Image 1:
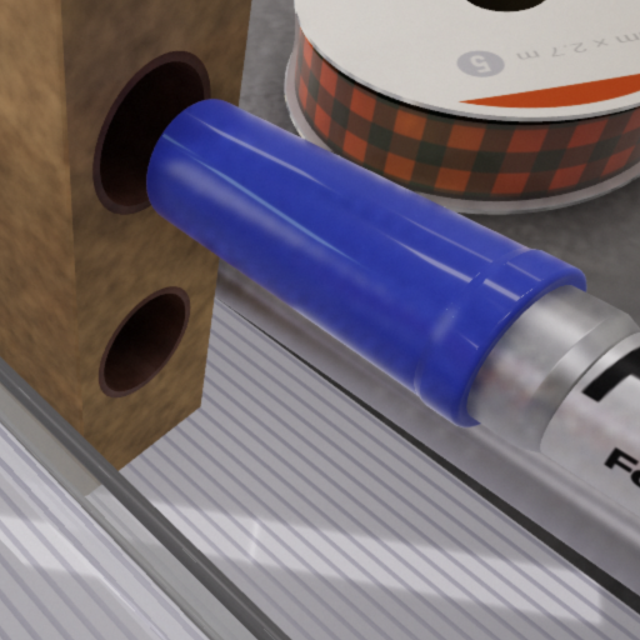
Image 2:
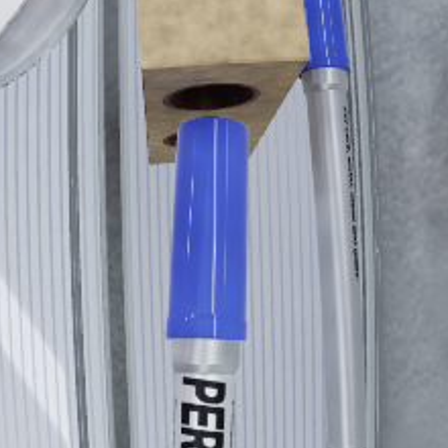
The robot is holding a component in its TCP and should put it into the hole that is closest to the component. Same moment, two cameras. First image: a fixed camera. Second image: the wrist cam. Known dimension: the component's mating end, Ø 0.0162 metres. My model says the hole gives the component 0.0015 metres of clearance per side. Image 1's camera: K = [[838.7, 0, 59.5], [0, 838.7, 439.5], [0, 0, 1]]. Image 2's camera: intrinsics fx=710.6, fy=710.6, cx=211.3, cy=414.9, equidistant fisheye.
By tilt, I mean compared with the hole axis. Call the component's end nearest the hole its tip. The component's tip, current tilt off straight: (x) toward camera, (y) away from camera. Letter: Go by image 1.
y
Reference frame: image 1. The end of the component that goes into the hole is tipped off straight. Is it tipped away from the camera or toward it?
away
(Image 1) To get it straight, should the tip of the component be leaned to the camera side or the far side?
Lean it 9° to the camera side.
